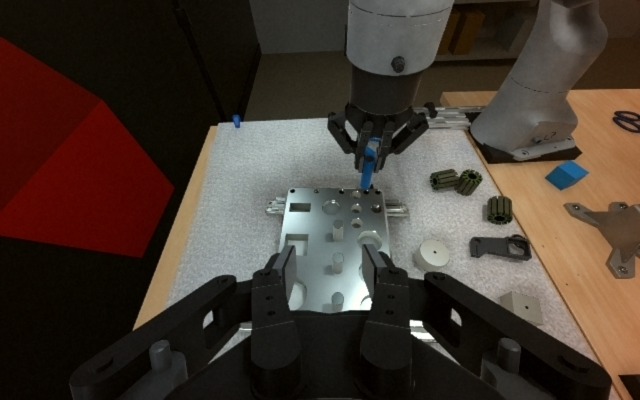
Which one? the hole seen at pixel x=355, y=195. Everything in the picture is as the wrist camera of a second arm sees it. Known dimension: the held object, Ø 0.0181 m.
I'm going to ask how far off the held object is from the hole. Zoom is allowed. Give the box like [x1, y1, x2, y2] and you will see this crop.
[290, 120, 390, 220]
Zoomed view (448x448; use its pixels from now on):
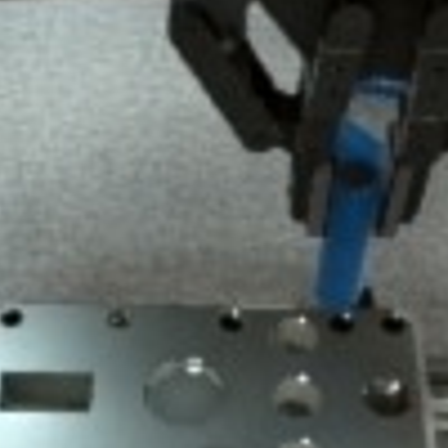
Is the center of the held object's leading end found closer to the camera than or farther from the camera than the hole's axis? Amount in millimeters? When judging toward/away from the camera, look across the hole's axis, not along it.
Unclear from this view: probably between 1.0 mm farther and 11.0 mm farther. I'd look again from closer, or from another side.
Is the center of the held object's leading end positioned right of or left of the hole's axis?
Right
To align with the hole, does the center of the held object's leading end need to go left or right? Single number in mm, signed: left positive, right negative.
13.5
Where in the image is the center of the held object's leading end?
(335, 292)
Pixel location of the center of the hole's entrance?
(294, 336)
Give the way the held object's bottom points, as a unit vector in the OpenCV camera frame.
[0.04, 0.60, 0.80]
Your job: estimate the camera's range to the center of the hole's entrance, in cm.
44.9 cm
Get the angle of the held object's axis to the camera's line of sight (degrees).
41°
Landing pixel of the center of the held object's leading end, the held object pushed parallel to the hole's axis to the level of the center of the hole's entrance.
(328, 332)
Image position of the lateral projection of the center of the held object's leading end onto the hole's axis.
(299, 297)
